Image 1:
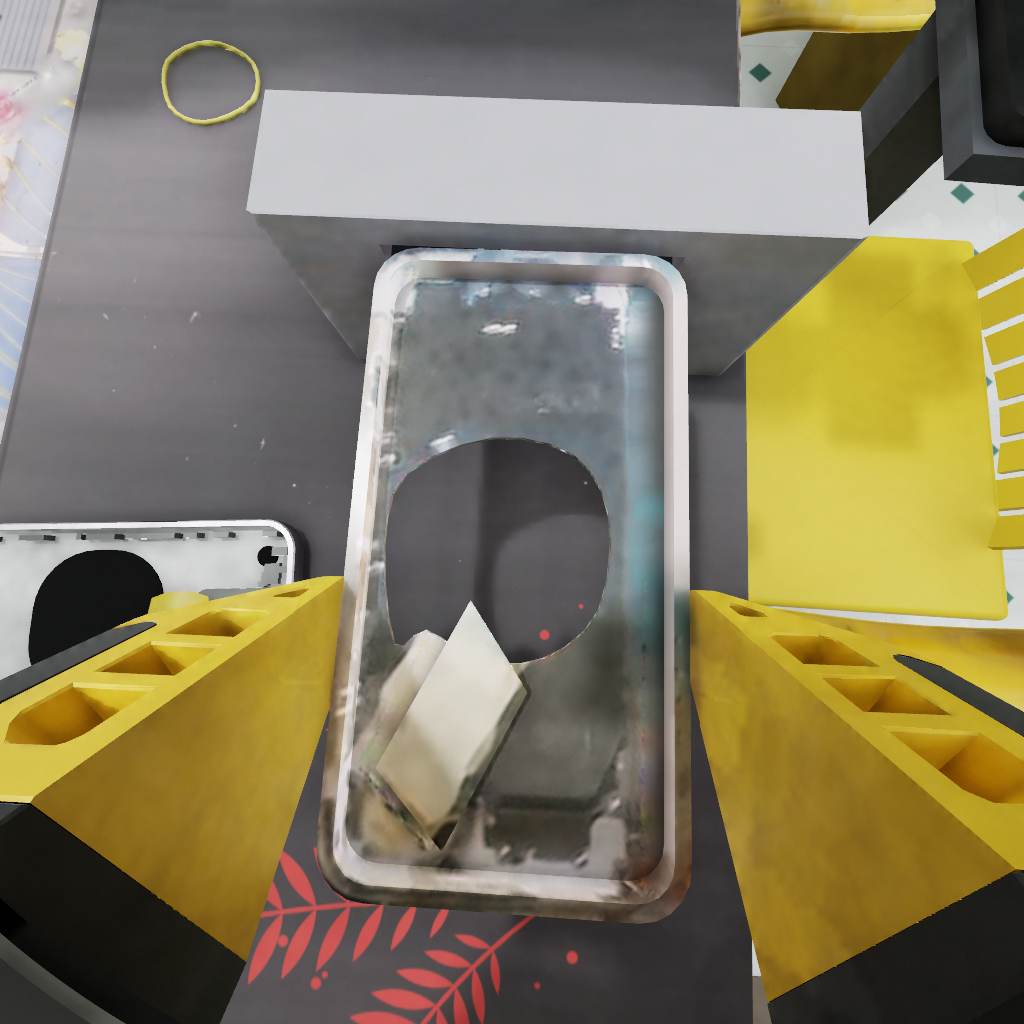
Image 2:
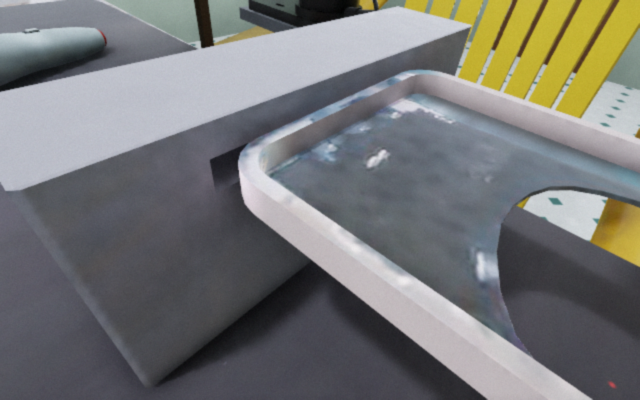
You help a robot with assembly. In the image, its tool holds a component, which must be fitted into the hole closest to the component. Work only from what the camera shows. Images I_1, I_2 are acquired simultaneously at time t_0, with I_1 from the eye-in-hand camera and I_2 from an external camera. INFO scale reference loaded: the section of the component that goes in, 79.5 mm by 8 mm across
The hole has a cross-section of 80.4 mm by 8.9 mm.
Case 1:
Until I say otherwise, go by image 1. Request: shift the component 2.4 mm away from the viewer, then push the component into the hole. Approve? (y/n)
Yes. It's already straight, so go ahead.
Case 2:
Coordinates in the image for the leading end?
(530, 262)
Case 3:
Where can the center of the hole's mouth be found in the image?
(530, 263)
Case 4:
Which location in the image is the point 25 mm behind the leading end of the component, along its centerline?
(526, 350)
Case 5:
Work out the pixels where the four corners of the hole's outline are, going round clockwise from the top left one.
(379, 244), (685, 257), (672, 281), (389, 268)
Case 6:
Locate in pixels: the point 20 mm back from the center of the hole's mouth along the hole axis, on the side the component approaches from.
(527, 331)
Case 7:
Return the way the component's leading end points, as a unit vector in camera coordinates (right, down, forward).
[0.05, -0.99, 0.13]
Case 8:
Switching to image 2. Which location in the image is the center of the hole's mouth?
(336, 118)
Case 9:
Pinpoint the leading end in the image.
(341, 112)
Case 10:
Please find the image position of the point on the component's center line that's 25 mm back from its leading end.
(421, 150)
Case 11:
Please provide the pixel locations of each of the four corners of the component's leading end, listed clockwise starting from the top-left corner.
(238, 146), (410, 68), (405, 92), (242, 176)
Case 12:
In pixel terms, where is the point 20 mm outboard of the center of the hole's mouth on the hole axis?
(396, 147)
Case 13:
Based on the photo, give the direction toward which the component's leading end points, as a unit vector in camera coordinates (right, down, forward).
[-0.73, -0.49, 0.48]
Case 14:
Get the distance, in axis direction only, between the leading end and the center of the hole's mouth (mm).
1.7
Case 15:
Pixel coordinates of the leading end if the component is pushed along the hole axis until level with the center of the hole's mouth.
(337, 110)
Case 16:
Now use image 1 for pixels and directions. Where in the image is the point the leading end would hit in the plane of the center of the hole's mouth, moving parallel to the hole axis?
(530, 256)
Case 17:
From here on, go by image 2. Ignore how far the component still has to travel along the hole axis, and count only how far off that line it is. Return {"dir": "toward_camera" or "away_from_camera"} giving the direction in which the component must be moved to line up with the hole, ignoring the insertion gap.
{"dir": "away_from_camera"}
